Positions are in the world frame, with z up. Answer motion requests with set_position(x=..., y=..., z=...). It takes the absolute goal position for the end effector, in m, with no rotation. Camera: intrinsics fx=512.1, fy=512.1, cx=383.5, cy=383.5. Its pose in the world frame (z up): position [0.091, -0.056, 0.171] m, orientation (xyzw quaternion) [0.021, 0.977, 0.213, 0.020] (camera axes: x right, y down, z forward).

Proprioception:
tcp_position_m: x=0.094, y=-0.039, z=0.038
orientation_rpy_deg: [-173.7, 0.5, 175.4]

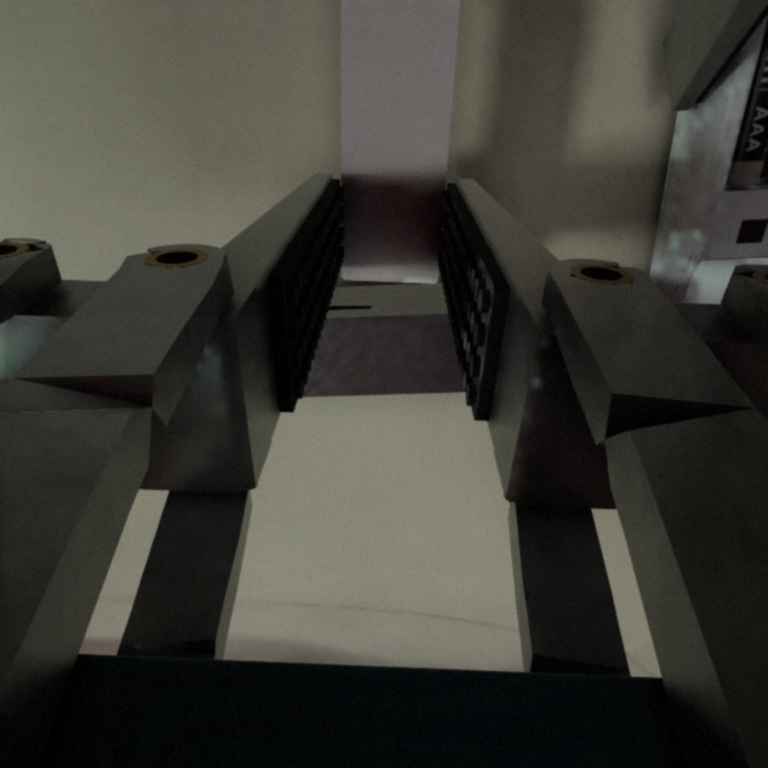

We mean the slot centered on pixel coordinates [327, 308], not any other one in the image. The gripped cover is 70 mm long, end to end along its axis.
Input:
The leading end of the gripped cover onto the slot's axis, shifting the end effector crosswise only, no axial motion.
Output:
set_position(x=0.113, y=-0.039, z=0.027)
